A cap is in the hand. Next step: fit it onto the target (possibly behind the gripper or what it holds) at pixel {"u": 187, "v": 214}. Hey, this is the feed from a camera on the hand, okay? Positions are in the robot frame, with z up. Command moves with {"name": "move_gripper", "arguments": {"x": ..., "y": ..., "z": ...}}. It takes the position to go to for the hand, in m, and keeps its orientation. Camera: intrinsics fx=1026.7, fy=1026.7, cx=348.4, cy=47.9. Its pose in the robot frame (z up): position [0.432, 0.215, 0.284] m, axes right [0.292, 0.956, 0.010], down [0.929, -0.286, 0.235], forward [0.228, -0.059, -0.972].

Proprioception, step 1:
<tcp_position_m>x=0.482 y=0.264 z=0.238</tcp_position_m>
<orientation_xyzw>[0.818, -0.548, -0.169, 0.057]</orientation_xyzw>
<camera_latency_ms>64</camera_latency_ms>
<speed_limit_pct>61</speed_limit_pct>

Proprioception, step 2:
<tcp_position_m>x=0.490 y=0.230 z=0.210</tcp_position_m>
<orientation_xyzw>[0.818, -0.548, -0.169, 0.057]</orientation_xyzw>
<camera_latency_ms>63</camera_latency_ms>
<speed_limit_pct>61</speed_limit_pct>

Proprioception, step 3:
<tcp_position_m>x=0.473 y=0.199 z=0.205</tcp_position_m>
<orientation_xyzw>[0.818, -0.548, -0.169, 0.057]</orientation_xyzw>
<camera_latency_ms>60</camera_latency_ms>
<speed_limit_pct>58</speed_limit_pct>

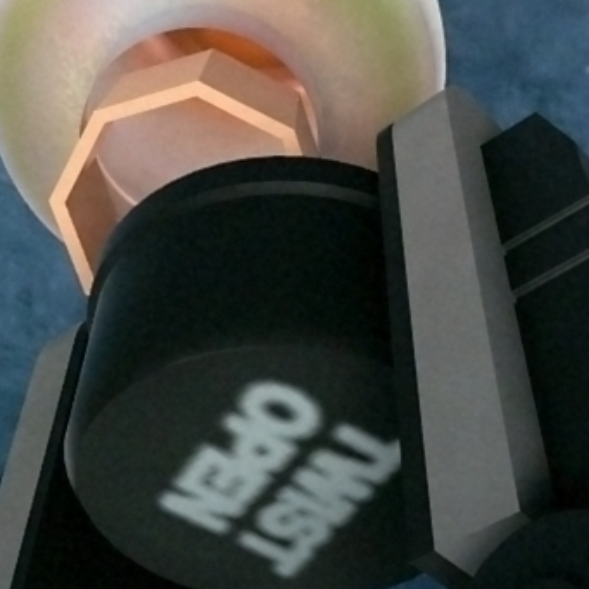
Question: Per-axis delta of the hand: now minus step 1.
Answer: x=-0.009 y=-0.065 z=-0.033

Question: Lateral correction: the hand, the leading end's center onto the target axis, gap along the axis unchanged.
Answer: {"name": "move_gripper", "arguments": {"x": 0.468, "y": 0.189, "z": 0.205}}
